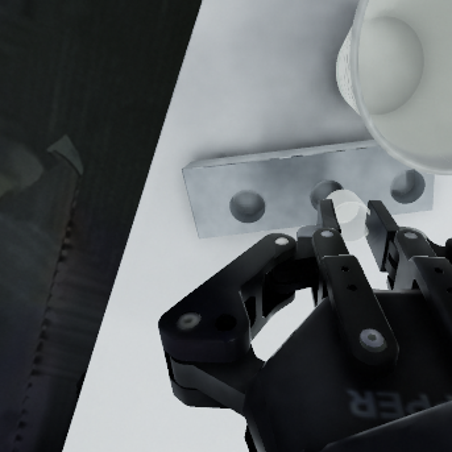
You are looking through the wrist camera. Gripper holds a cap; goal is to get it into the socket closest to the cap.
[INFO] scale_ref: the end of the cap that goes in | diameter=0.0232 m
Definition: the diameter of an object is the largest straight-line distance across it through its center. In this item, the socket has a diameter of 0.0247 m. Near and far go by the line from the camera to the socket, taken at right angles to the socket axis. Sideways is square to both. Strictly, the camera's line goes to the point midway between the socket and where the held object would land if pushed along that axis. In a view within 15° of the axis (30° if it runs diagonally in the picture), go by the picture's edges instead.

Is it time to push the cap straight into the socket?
Not yet. Tilt the cap's tail end 4° away from the camera, pivoting on its leading end. Move the cap 5.5 mm left. Then guide it straight in.
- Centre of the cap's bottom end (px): [341, 206]
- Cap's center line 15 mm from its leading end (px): [346, 214]
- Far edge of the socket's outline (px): [335, 211]
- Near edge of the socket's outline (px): [320, 181]
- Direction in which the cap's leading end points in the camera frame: [-0.02, -0.30, 0.95]
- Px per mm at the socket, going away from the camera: 1.3
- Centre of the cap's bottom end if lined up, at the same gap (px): [334, 210]
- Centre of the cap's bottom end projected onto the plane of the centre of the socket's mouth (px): [334, 193]
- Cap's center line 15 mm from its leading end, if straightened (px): [346, 216]
